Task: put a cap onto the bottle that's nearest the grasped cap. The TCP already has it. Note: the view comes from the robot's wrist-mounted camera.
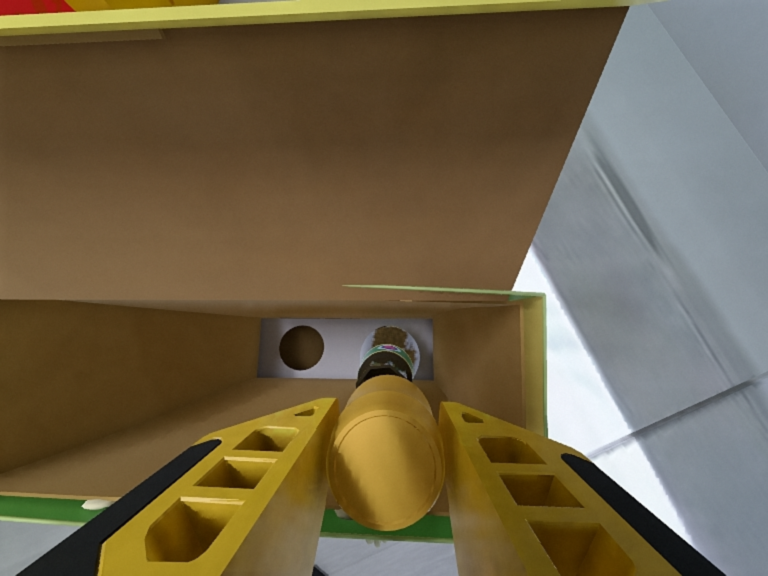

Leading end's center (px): x=388, y=419
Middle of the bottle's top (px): x=382, y=392
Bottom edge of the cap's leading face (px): x=388, y=465
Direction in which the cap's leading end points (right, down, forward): [0.04, 0.11, 0.99]
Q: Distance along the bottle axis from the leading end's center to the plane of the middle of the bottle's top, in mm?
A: Unclear from nearly end-on: probably 22 to 37 mm. A look from the side would settle it.
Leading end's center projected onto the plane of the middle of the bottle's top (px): x=390, y=397
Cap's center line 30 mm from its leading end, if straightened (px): x=384, y=458
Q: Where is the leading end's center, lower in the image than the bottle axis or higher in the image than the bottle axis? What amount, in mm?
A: Lower, 2.4 mm
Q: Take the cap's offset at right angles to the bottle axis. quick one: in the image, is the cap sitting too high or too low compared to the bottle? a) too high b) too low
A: b
